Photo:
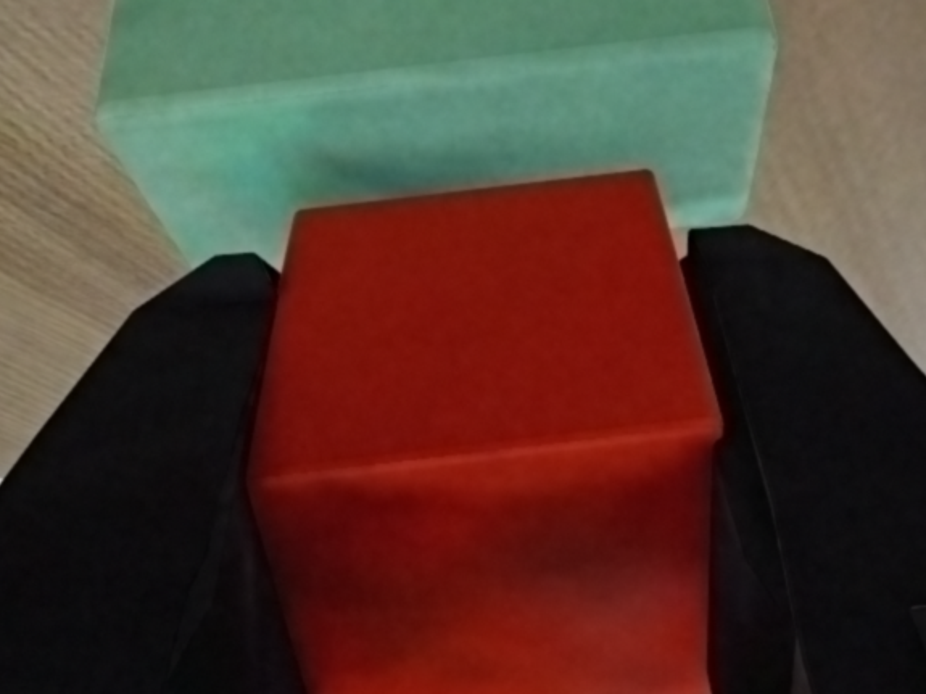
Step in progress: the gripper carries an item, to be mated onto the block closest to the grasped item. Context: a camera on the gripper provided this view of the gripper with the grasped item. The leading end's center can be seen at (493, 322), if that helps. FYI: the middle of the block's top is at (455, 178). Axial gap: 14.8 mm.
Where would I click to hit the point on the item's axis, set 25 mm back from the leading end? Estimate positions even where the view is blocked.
(503, 558)
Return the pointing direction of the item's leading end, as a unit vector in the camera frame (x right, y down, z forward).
[-0.07, -0.53, 0.85]
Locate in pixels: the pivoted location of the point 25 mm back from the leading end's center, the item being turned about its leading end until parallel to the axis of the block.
(513, 624)
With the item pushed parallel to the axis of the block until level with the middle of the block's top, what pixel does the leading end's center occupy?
(484, 180)
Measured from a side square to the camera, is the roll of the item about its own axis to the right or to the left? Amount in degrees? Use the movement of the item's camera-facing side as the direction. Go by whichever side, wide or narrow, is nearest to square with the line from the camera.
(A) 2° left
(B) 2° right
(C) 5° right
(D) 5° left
D
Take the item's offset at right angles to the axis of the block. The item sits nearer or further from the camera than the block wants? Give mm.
Further, 0.7 mm.
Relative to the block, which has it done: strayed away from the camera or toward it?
away
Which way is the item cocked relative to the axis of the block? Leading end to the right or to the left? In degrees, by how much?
Right, 1°
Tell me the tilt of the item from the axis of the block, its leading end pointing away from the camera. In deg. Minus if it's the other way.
24
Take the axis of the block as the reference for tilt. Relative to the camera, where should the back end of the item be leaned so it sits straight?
Away from the camera
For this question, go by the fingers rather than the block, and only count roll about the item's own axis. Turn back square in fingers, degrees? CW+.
+2°
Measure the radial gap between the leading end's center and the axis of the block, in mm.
2.8 mm
